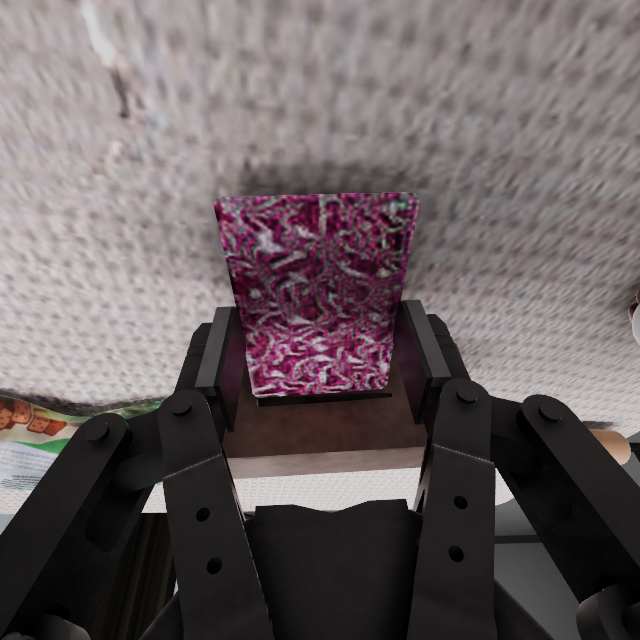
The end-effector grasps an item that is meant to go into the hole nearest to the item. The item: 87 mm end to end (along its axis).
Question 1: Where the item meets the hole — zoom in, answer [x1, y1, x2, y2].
[100, 140, 470, 510]
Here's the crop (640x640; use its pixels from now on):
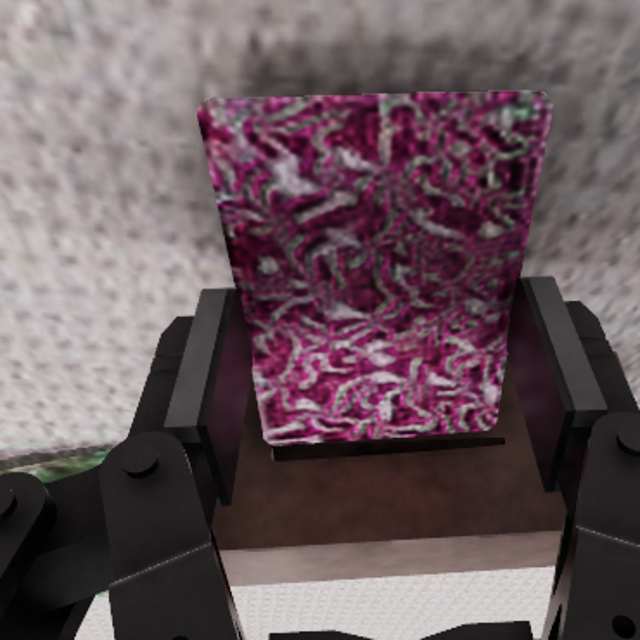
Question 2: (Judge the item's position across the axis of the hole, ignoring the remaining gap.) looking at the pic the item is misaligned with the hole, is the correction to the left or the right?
to the right
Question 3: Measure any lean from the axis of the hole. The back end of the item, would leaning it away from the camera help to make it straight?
No
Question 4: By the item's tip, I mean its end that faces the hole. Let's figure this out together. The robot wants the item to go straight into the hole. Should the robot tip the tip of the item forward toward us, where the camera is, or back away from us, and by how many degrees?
Back away from us, 9 degrees.
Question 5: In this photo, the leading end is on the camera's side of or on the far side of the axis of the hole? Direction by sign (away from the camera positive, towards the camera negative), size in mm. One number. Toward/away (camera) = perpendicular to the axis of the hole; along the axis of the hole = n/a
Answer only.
-0.2
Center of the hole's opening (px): (389, 448)
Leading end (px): (381, 437)
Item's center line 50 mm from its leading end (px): (378, 279)
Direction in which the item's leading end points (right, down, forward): [0.01, 0.75, 0.66]
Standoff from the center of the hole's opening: 5.8 mm
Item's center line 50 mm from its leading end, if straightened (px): (388, 306)
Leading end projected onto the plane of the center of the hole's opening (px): (380, 449)
